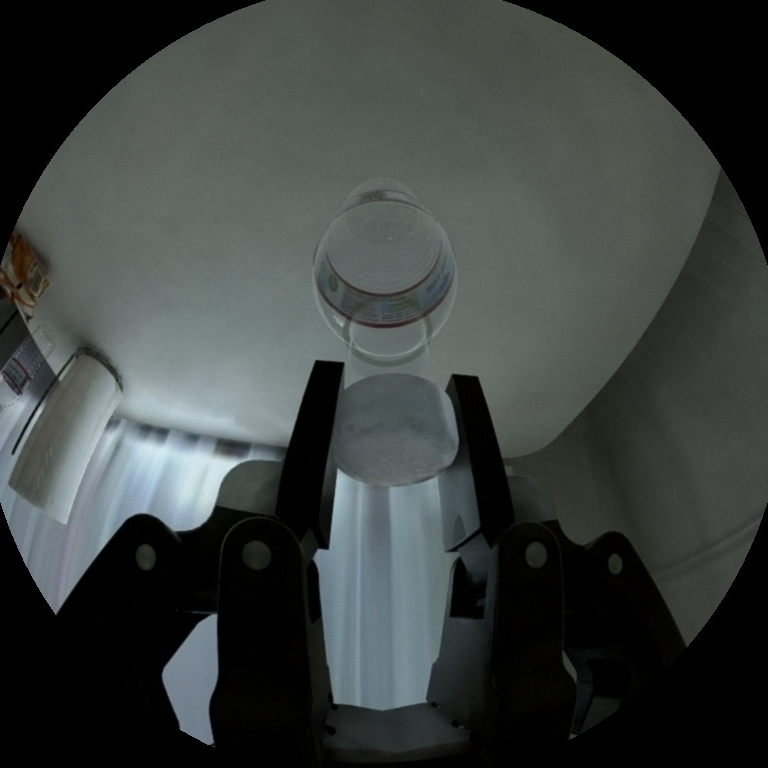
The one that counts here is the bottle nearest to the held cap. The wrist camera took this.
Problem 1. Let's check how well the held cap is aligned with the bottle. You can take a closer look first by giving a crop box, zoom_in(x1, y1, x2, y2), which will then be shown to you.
zoom_in(280, 280, 490, 490)
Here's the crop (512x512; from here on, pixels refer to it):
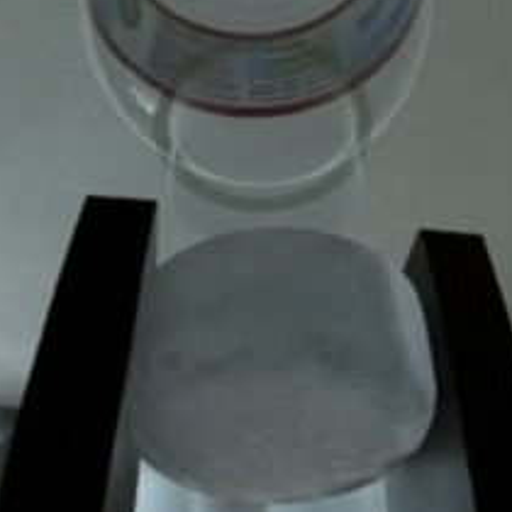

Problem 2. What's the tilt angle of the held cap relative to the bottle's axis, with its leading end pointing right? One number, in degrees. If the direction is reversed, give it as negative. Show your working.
Leading end at (275, 336)
10 mm back along its center line: (277, 423)
If it were straight, that would be at (279, 428)
The difference has a component of 1.9 px left
At about 11.48 px/mm, that's 1.9 / 11.48 = 0.2 mm
Its rear end leans asin(0.2 / 10) = 1° that way, so its leading end points right
So: 1

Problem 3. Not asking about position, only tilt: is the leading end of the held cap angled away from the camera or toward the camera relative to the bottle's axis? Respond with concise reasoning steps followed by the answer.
If it were straight, the held cap would be seen about 54° from end-on
It's seen about 49° from end-on
Its rear end leans 54 - 49 = 5° toward the camera, so its leading end points away from the camera
So: Away

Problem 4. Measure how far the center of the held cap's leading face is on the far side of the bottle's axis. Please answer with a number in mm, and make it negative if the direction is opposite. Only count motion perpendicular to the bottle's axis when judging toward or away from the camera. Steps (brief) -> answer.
Leading end at (275, 336), bottle at (265, 184)
Gap along the axis ≈ 20.2 mm
Pushed straight on, it lands at (268, 195)
Its miss has a component of 10.4 px away from the camera
Scale that way ≈ 6.44 px/mm
Offset = 10.4 / 6.44 = 1.6 mm
So: 1.6

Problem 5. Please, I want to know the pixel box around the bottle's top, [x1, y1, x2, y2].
[167, 104, 362, 251]

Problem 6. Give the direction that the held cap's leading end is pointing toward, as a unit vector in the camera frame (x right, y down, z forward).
[0.00, -0.67, 0.74]

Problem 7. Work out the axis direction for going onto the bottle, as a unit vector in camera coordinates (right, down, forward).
[-0.02, -0.73, 0.68]
